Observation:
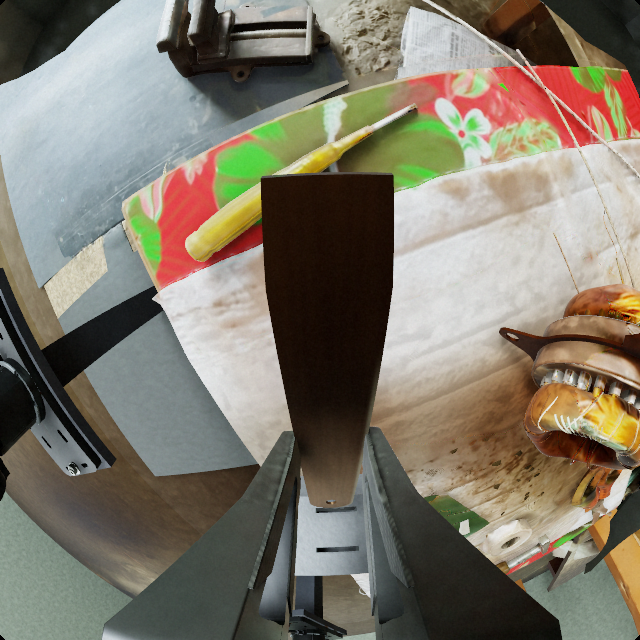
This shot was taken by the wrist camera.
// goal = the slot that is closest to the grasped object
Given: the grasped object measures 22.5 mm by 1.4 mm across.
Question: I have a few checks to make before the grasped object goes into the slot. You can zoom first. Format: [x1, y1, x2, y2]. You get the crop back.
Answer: [270, 450, 380, 560]
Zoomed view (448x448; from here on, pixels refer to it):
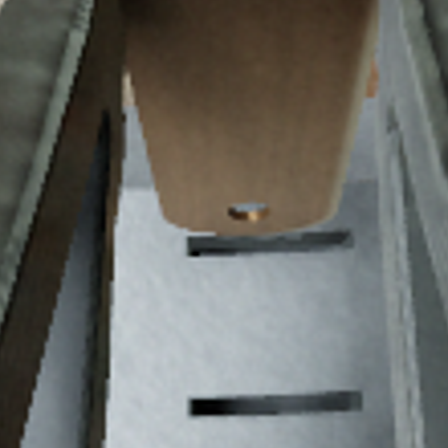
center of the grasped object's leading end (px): (249, 230)
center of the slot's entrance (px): (269, 243)
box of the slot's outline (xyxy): [185, 229, 353, 256]
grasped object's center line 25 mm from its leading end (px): (249, 182)
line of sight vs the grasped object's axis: 14 degrees
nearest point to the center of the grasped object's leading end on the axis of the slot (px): (271, 234)
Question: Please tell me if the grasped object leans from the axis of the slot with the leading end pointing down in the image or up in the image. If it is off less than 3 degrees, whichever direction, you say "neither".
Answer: down
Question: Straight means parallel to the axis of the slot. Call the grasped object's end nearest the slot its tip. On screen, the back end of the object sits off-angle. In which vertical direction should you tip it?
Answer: Down
